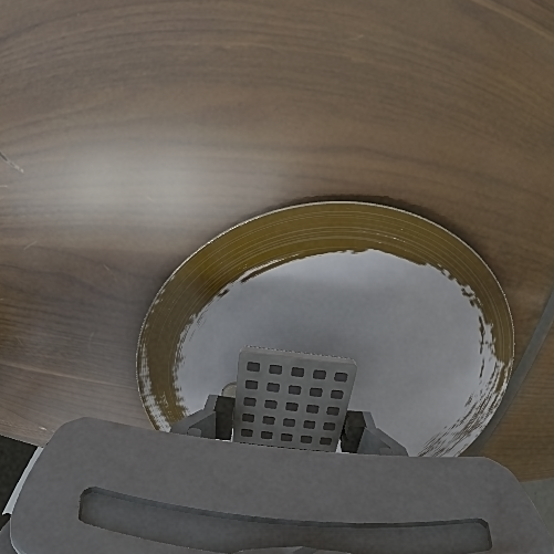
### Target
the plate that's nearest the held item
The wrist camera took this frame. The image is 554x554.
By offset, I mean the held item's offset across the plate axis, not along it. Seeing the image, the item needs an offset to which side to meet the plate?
The right

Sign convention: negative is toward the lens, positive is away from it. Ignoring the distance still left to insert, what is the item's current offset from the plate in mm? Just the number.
-25.4

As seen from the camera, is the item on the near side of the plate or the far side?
near

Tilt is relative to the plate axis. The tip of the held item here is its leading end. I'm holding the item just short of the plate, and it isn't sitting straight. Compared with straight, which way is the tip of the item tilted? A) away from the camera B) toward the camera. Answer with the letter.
A

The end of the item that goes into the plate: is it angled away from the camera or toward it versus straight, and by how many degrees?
Away from the camera, 10°
